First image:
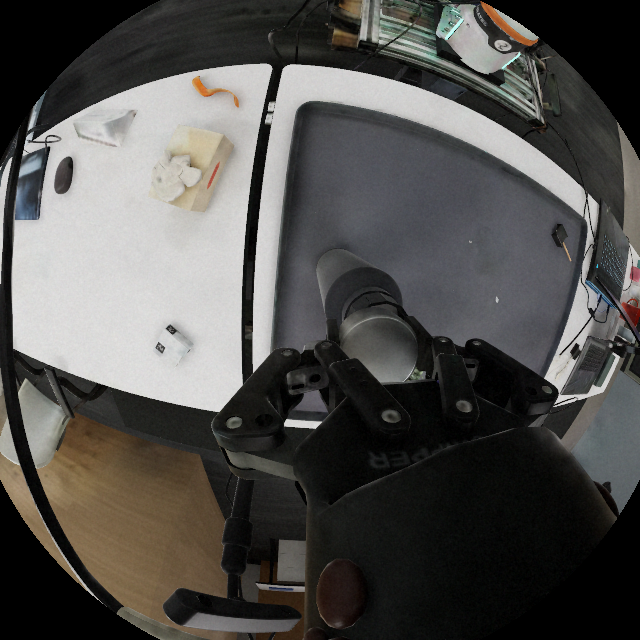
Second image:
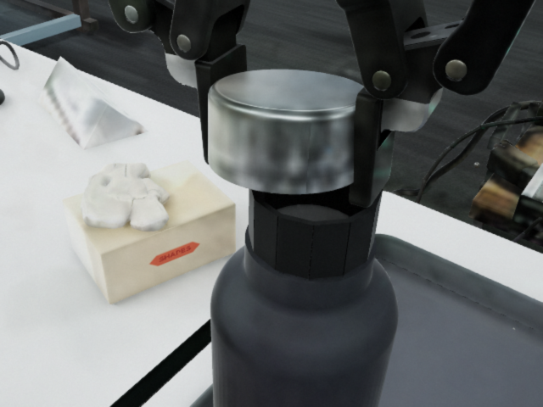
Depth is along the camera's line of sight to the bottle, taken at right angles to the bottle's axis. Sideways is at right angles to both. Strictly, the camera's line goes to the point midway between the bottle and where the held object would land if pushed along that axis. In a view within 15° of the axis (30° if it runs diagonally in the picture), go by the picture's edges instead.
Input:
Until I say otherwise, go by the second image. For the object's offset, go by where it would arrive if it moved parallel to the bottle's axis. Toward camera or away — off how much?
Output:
1 mm toward the camera.

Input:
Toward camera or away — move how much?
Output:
1 mm away from the camera.

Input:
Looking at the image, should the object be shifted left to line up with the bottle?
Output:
No

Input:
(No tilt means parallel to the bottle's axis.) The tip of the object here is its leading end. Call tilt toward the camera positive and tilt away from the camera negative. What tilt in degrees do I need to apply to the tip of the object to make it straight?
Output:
-9°

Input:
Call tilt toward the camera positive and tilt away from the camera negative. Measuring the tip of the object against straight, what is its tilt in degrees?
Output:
+9°

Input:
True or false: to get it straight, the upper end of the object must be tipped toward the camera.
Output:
True
